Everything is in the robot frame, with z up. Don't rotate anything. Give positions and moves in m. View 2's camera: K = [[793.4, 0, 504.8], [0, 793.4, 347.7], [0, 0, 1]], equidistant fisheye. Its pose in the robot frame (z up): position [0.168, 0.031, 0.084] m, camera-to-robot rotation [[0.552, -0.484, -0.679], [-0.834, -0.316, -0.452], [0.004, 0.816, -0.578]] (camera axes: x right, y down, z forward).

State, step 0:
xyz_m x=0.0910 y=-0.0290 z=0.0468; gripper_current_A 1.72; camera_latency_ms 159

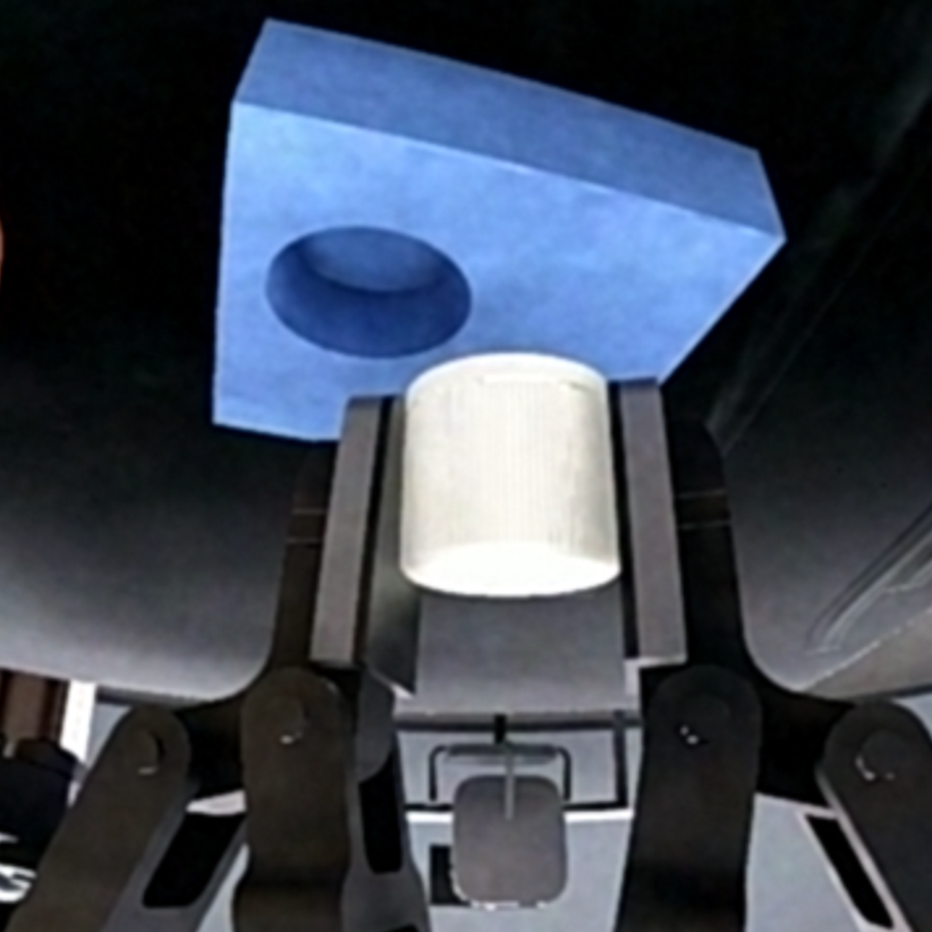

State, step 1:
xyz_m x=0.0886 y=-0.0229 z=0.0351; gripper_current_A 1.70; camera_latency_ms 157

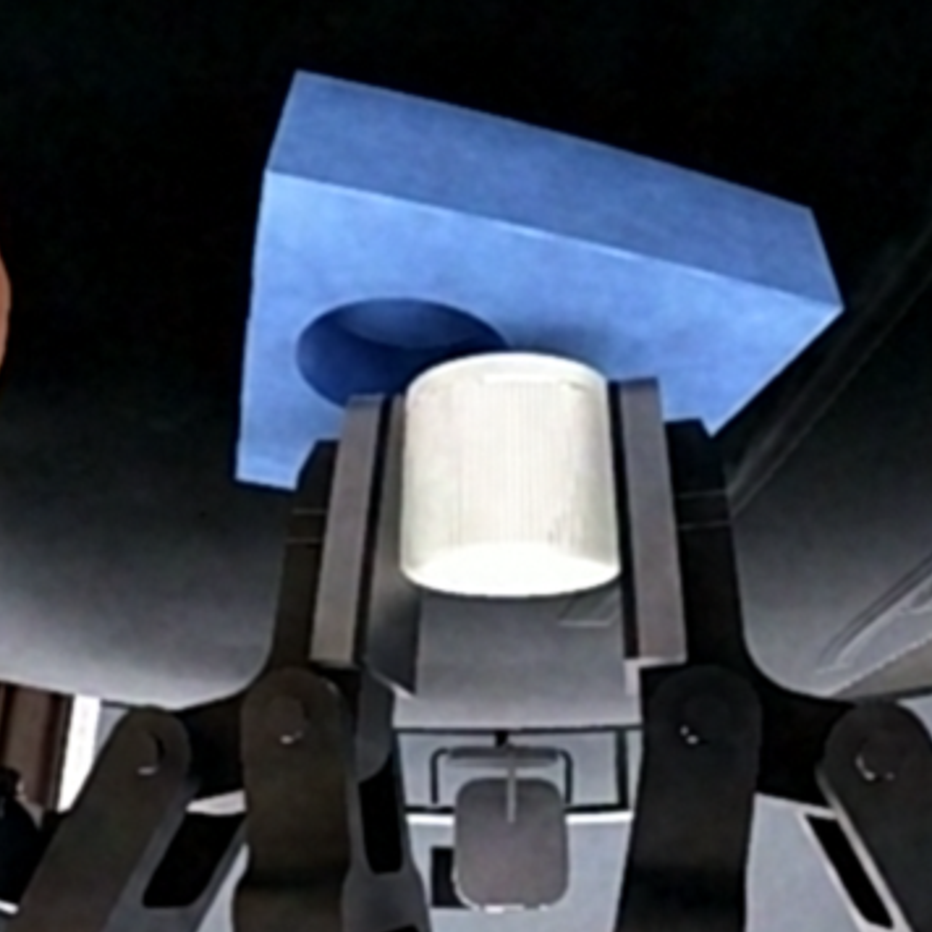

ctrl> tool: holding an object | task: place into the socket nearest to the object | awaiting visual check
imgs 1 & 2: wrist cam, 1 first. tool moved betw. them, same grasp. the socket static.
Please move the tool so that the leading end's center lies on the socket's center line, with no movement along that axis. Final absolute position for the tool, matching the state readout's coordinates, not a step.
x=0.0803 y=-0.0100 z=0.0351
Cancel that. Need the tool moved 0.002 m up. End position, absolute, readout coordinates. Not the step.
x=0.0886 y=-0.0229 z=0.0371
